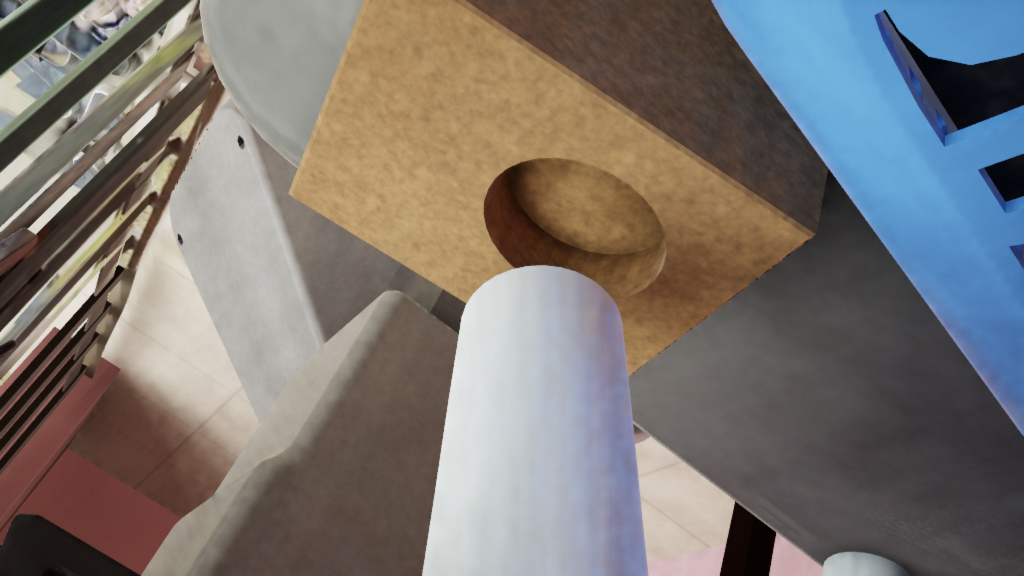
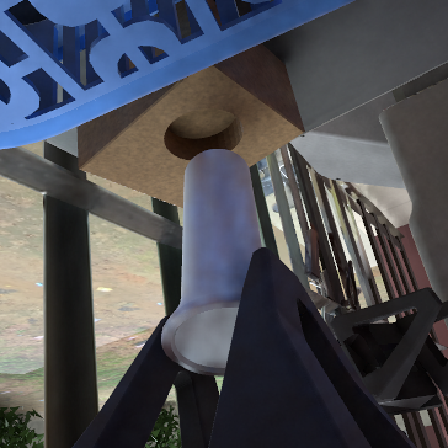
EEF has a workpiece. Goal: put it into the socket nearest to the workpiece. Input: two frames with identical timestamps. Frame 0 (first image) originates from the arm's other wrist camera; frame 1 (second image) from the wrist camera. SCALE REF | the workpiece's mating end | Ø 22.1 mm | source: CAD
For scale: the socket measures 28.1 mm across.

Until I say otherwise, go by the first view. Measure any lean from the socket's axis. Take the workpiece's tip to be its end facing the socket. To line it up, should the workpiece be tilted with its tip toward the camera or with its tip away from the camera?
Tilt it 17° with its tip toward the camera.
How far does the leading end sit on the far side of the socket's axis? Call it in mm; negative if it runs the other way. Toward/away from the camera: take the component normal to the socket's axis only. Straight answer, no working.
1.5
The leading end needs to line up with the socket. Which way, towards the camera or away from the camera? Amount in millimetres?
1.5 mm towards
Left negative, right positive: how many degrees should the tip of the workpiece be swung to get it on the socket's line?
13°
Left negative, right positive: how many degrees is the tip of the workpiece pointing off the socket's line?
-13°
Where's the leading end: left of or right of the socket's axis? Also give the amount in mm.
1.4 mm right
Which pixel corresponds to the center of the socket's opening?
(572, 234)
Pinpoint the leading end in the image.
(541, 329)
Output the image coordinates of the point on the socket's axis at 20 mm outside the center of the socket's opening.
(527, 334)
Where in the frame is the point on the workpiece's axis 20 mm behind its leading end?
(538, 434)
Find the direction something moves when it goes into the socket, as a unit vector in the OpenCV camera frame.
[0.34, -0.71, 0.62]
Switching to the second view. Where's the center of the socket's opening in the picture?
(203, 136)
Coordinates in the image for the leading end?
(217, 176)
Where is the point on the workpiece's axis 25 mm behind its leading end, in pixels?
(220, 225)
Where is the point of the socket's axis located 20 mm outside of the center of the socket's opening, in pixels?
(212, 184)
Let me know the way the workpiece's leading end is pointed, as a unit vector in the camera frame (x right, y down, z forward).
[-0.06, -0.70, 0.71]
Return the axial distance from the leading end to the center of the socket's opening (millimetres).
17.2
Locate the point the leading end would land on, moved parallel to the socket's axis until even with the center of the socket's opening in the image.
(209, 135)
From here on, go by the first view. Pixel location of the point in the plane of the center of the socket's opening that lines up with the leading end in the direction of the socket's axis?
(578, 244)
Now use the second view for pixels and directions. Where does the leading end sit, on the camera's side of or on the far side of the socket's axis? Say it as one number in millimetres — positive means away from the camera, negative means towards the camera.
-0.1
